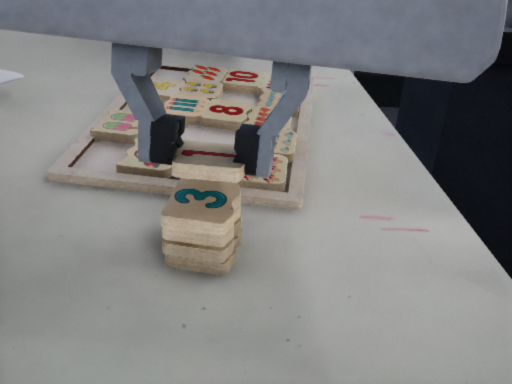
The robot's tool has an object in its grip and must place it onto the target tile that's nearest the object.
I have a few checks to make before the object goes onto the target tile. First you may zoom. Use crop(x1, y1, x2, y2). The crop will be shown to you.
crop(90, 130, 270, 310)
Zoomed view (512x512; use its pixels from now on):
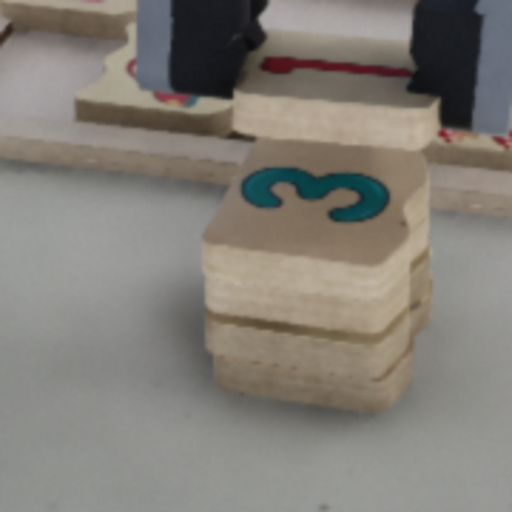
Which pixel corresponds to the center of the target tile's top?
(324, 194)
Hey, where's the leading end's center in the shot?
(340, 105)
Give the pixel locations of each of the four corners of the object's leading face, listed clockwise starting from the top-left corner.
(253, 64), (436, 80), (440, 152), (230, 134)
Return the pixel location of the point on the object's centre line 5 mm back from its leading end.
(343, 72)
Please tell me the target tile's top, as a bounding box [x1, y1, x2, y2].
[201, 131, 429, 263]
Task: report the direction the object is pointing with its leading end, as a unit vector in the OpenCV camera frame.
[-0.10, 0.94, 0.32]
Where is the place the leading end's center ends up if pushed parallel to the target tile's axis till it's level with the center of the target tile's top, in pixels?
(337, 190)
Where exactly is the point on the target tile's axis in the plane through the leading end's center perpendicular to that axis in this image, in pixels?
(327, 109)
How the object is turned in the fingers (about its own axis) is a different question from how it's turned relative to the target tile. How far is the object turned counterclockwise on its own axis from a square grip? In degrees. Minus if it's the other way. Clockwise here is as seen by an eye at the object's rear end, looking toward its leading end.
9.3
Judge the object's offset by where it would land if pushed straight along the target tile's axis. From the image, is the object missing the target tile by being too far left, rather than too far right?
No
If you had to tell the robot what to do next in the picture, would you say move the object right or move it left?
I'd say move it left.
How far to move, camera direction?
1 mm toward the camera.
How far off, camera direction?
1 mm too far from the camera.
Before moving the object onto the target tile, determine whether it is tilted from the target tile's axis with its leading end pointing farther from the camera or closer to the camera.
Closer
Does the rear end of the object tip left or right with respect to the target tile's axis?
Right
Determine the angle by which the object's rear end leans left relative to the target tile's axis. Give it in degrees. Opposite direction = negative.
-2.4
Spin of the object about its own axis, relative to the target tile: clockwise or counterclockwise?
Counterclockwise
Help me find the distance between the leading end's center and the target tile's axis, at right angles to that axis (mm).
2
